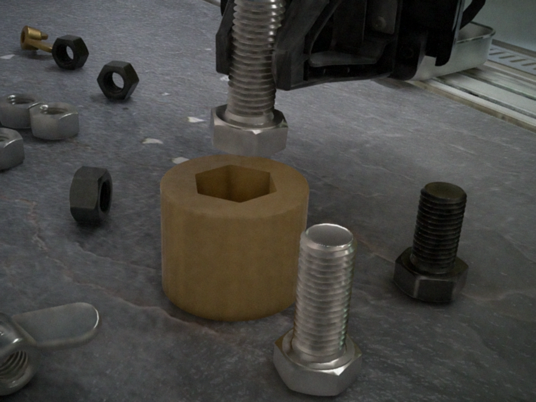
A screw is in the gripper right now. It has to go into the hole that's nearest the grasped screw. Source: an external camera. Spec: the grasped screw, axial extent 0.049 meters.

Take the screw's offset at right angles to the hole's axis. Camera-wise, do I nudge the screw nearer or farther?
farther
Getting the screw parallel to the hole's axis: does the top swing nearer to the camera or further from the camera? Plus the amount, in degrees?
further, 2.0°
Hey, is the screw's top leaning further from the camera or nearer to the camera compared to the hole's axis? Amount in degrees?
nearer, 2.0°
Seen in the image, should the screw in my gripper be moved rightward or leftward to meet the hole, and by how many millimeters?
Leftward, 3.4 mm
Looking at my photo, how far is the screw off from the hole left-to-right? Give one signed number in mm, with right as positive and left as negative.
+3.4 mm
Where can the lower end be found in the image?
(246, 142)
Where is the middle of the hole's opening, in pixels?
(235, 182)
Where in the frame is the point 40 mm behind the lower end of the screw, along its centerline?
(258, 24)
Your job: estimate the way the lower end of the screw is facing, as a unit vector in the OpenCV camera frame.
[-0.10, 0.88, 0.47]
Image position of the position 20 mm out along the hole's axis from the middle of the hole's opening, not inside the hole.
(236, 128)
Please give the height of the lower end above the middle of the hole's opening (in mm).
16.6 mm
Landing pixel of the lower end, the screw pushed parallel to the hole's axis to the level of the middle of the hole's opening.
(245, 187)
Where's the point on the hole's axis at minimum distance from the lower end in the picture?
(236, 138)
